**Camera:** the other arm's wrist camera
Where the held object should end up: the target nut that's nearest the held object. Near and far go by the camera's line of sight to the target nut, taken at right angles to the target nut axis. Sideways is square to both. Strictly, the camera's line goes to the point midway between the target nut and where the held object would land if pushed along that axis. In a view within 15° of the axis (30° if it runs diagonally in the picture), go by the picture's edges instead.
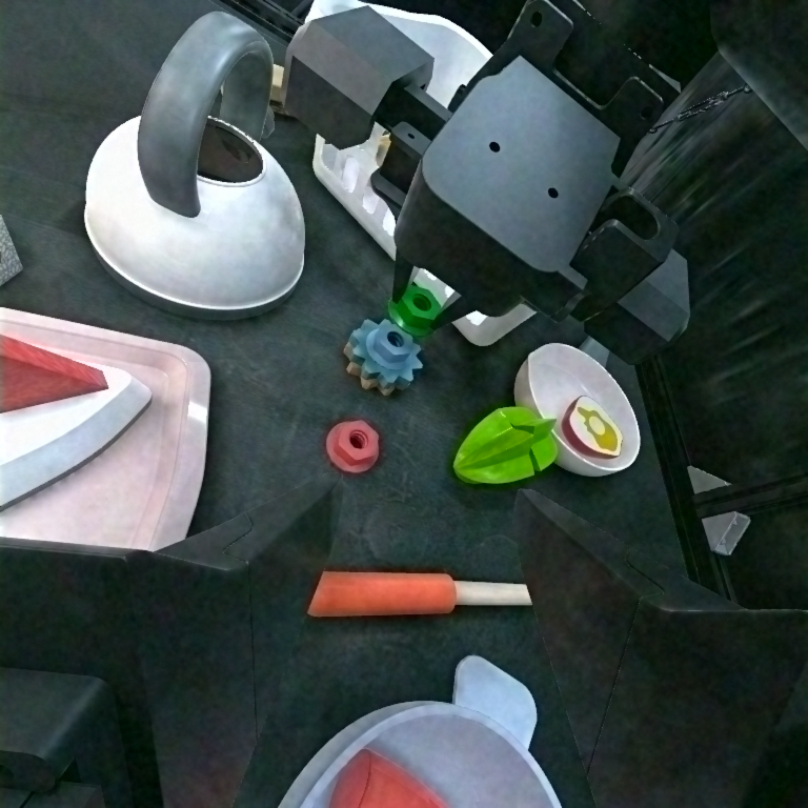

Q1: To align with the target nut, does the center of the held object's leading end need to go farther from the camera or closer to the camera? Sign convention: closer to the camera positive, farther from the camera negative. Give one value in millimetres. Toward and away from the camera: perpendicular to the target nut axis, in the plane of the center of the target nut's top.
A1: 3
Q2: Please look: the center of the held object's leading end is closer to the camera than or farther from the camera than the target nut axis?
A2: farther
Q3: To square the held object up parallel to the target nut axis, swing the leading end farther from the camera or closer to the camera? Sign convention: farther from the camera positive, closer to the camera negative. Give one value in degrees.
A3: -1
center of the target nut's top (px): [396, 339]
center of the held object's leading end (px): [413, 315]
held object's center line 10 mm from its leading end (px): [420, 304]
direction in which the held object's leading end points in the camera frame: [-0.41, 0.45, 0.79]
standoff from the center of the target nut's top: 22 mm
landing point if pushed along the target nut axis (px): [398, 336]
